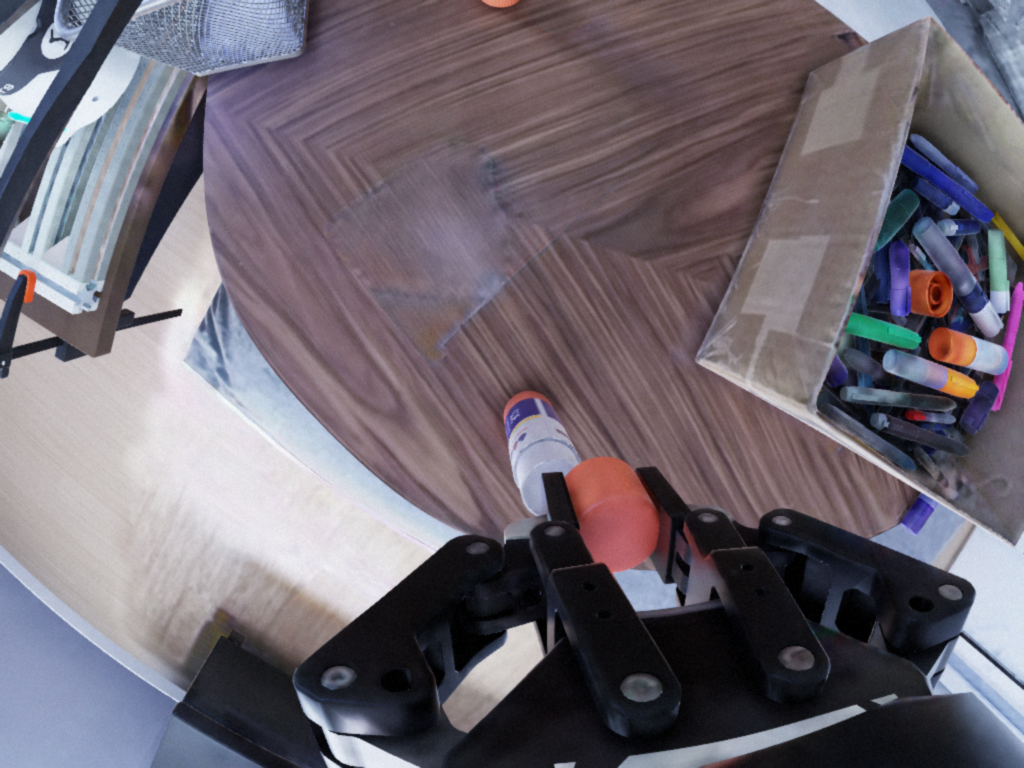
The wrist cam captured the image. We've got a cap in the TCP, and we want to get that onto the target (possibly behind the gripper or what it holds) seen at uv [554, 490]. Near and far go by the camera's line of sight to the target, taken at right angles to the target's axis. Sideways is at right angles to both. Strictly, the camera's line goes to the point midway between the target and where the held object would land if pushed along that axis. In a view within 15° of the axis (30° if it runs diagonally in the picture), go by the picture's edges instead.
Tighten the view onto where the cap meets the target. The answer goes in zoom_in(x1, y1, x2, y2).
zoom_in(490, 410, 690, 610)
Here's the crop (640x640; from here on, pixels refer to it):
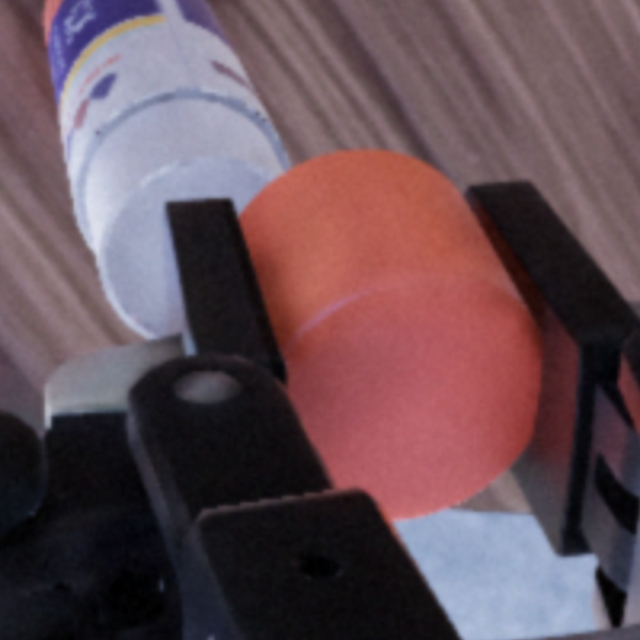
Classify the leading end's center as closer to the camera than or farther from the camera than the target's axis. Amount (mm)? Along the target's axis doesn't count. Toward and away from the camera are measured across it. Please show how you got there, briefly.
Leading end at (350, 268), target at (205, 256)
Gap along the axis ≈ 18.5 mm
Pushed straight on, it lands at (313, 200)
Its miss has a component of 7.7 px closer to the camera
Scale that way ≈ 8.15 px/mm
Offset = 7.7 / 8.15 = 0.9 mm
So: closer, 0.9 mm
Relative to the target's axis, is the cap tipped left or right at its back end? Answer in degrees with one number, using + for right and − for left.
-2
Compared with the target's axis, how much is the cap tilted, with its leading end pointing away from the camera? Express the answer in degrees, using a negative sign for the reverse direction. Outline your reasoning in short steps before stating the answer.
If it were straight, the cap would be seen about 28° from end-on
It's seen about 32° from end-on
Its back end leans 32 - 28 = 4° farther from the camera, so its leading end points closer to the camera
So: -4
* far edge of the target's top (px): (244, 342)
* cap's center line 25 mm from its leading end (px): (407, 405)
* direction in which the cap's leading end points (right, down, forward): [-0.06, -0.29, 0.95]
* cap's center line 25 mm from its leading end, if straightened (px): (411, 385)
